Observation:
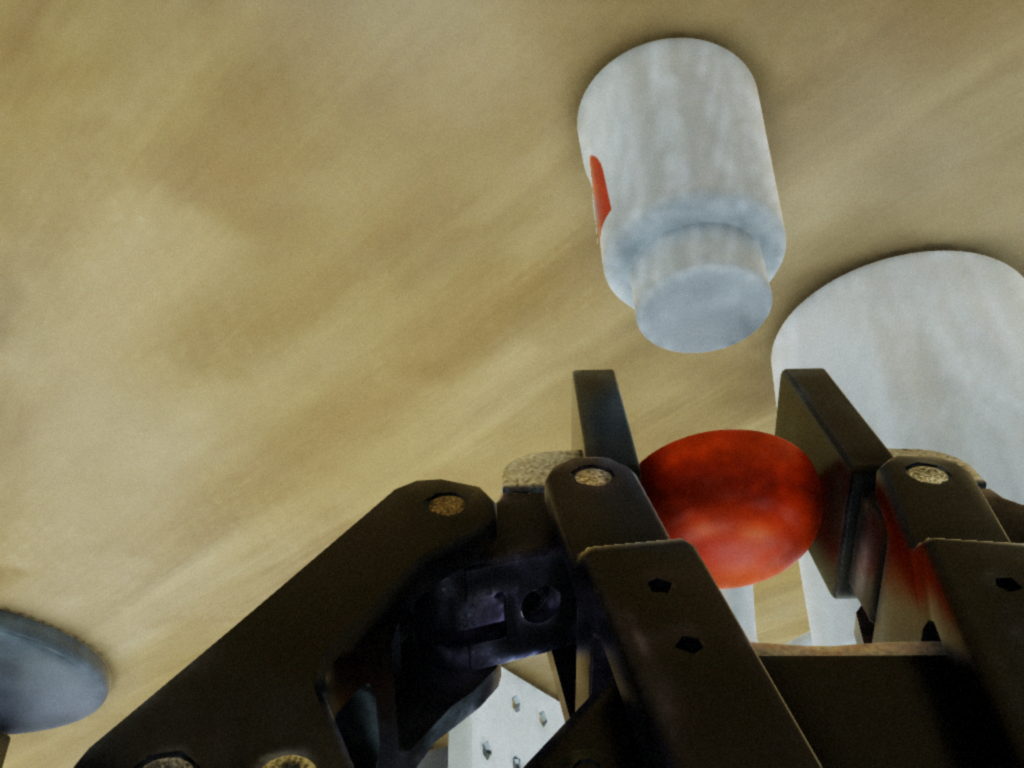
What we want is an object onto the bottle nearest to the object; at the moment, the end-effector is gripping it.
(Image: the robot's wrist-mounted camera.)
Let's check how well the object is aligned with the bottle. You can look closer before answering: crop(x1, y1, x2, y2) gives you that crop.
crop(460, 210, 880, 630)
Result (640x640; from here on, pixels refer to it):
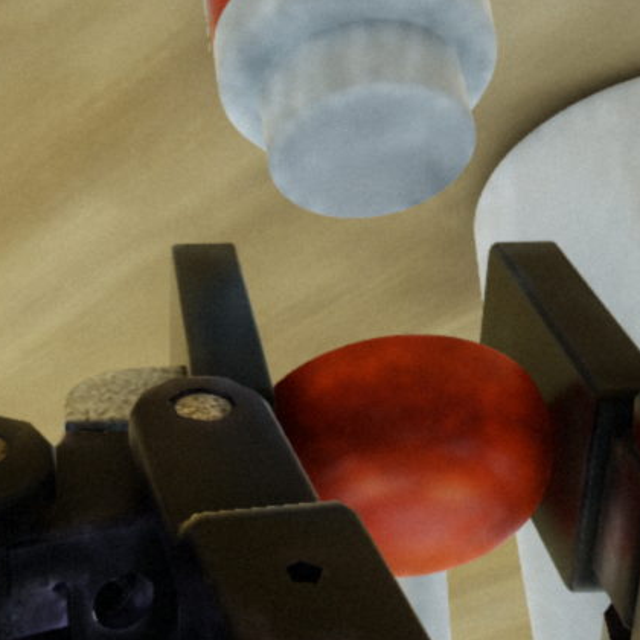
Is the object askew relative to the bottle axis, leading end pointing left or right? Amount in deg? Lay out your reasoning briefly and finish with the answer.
Leading end at x=393, y=430
10 mm back along its center line: x=409, y=511
If it were straight, that would be at x=408, y=520
The difference has a component of 2.1 px right
At about 10.55 px/mm, that's 2.1 / 10.55 = 0.2 mm
Its tail end leans asin(0.2 / 10) = 1° that way, so its leading end points left
Final answer: left, 1°
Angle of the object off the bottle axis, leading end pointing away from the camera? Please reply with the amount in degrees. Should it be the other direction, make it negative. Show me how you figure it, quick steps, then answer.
If it were straight, the object would be seen about 61° from end-on
It's seen about 52° from end-on
Its tail end leans 61 - 52 = 9° toward the camera, so its leading end points away from the camera
Final answer: 9
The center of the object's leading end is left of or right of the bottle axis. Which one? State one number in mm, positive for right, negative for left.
-2.9
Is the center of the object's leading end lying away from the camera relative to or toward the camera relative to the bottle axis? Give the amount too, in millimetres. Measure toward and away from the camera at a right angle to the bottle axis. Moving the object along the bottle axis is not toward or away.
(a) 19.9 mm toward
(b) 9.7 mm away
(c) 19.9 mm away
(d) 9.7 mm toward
b
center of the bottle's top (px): x=372, y=158
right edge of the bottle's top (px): x=478, y=137
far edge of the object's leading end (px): x=409, y=513
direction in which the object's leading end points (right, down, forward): [-0.01, -0.71, 0.71]
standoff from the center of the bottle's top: 27.4 mm
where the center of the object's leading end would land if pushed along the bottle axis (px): x=355, y=216
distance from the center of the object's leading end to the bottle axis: 10.1 mm
